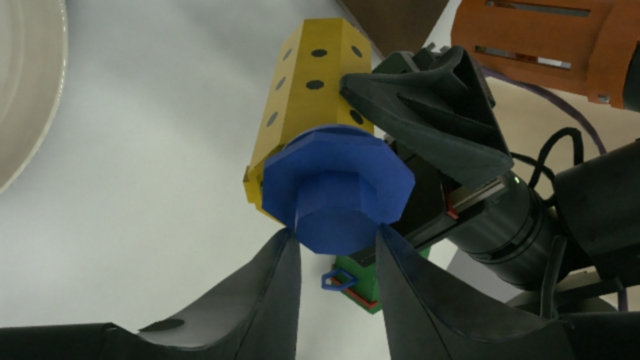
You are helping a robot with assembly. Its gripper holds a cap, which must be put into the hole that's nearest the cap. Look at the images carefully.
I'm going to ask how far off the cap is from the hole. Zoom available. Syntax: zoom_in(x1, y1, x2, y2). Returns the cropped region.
zoom_in(200, 0, 470, 270)
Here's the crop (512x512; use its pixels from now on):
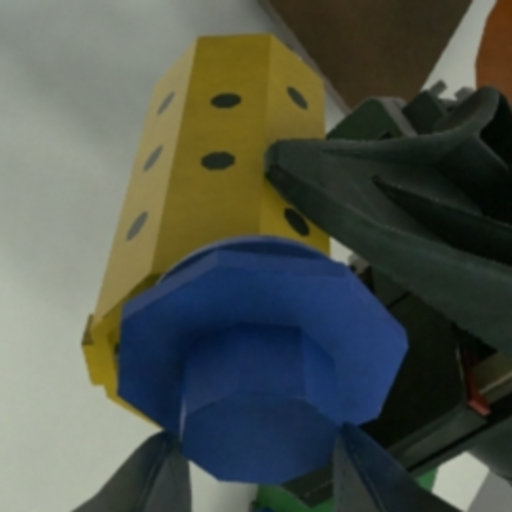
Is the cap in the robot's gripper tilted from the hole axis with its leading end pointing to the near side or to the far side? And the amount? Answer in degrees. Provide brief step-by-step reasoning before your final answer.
Leading end at (255, 307)
20 mm back along its center line: (257, 396)
If it were straight, that would be at (251, 389)
The difference has a component of 7.0 px to the far side
At about 4.26 px/mm, that's 7.0 / 4.26 = 1.6 mm
Its tail end leans asin(1.6 / 20) = 5° that way, so its leading end points to the near side
Answer: Near side, 5°
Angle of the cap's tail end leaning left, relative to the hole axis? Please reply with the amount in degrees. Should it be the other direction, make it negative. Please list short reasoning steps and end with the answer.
Leading end at (255, 307)
20 mm back along its center line: (257, 396)
If it were straight, that would be at (251, 389)
The difference has a component of 7.7 px right
At about 6.2 px/mm, that's 7.7 / 6.2 = 1.2 mm
Its tail end leans asin(1.2 / 20) = 3° that way, so its leading end points left
Answer: -3
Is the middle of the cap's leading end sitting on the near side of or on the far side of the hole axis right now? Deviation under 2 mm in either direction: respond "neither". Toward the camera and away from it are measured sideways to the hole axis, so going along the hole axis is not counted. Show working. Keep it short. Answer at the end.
Leading end at (255, 307), hole at (214, 365)
Gap along the axis ≈ 3.1 mm
Pushed straight in, it lands at (256, 296)
Its miss has a component of 71.7 px to the near side
Scale that way ≈ 3.91 px/mm
Offset = 71.7 / 3.91 = 18.3 mm
Answer: Near side
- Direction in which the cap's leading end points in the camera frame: [0.00, -0.75, 0.67]
